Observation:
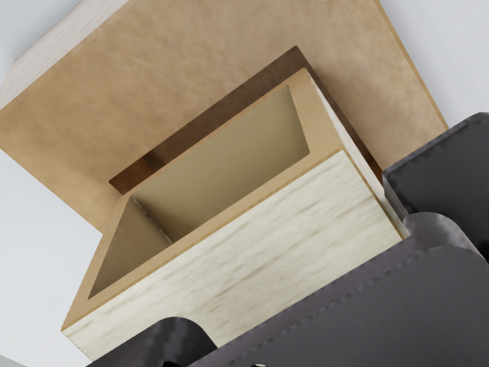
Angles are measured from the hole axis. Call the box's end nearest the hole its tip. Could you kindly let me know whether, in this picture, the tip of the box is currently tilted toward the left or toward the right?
The tip is tilted toward the right.
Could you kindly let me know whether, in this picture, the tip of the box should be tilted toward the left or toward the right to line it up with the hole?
The tip should be tilted toward the left.
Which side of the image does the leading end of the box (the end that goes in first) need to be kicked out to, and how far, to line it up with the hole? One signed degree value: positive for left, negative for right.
2.3°
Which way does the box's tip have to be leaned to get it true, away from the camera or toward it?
Toward
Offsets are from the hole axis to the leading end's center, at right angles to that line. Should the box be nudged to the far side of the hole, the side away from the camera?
No
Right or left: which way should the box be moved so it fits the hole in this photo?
left
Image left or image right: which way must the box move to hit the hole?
Image left
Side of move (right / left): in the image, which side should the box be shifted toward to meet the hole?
Left
